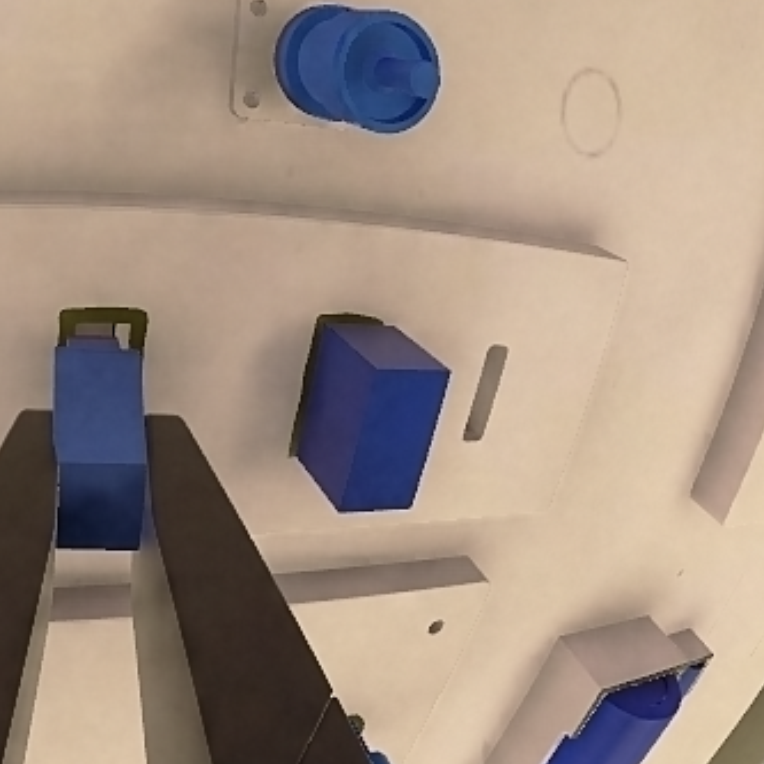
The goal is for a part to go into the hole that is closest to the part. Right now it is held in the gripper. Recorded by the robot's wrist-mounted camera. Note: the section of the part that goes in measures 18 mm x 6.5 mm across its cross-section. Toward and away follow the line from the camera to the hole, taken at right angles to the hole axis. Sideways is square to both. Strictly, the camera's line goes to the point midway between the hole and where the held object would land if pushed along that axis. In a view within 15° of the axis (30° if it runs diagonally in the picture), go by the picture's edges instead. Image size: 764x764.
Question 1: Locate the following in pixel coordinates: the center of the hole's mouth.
[98, 391]

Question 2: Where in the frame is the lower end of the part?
[91, 403]

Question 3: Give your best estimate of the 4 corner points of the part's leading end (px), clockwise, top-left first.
[67, 334], [118, 335], [113, 466], [65, 466]

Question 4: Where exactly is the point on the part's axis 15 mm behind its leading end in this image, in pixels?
[95, 455]

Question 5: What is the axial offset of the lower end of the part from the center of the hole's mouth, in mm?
4.3 mm

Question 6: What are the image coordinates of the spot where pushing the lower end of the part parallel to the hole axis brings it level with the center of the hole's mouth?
[85, 388]

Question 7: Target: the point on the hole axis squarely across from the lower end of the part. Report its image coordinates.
[104, 405]

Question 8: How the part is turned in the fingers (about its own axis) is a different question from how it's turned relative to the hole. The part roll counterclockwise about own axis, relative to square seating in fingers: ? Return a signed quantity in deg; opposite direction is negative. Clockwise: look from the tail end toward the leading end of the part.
2

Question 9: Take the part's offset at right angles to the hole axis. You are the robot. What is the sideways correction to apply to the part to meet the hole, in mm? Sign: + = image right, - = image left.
+1.4 mm

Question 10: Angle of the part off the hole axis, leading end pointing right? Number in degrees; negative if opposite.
6

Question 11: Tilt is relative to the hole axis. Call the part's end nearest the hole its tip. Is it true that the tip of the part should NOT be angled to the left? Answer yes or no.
no

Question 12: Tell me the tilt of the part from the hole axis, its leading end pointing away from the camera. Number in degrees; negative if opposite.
7

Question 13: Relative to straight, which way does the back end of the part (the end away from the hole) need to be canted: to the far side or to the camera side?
Far side
